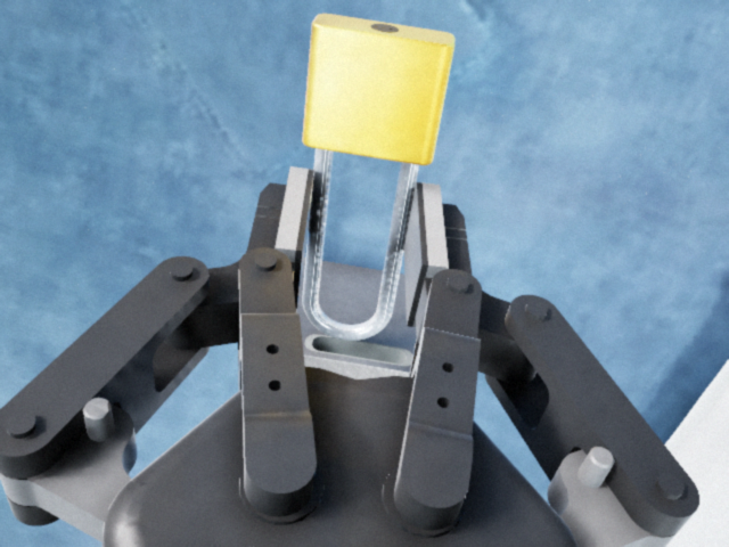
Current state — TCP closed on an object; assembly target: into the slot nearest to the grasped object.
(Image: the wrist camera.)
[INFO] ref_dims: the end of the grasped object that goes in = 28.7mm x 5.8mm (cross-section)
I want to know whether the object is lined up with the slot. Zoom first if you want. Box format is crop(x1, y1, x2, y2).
crop(150, 30, 540, 420)
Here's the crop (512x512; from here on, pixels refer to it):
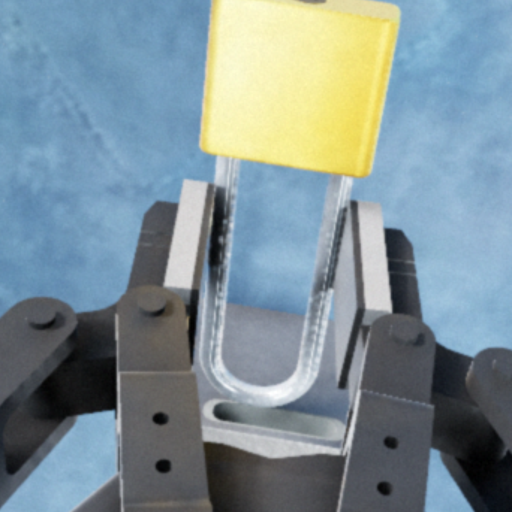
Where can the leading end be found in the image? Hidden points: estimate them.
(253, 404)
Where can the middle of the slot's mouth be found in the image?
(274, 419)
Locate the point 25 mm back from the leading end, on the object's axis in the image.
(264, 320)
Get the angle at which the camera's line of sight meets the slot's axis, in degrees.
50
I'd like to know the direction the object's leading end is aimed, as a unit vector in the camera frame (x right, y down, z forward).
[-0.12, 0.83, 0.55]
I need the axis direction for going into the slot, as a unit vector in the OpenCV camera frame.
[-0.13, 0.82, 0.56]
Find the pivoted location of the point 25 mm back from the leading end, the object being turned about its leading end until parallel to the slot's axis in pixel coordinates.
(265, 321)
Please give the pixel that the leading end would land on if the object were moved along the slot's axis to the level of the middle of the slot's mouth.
(252, 410)
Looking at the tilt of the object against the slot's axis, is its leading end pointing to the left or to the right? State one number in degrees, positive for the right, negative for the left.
+1
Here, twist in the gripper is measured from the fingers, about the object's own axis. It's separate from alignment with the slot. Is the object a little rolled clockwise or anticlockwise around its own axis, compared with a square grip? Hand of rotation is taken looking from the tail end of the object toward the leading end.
clockwise
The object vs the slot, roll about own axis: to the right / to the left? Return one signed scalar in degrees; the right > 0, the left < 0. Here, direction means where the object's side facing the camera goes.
-1
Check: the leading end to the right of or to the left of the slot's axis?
left
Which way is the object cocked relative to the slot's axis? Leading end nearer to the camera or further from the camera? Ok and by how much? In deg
0°
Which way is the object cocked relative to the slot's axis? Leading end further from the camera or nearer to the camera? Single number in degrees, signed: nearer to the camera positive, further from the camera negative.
0
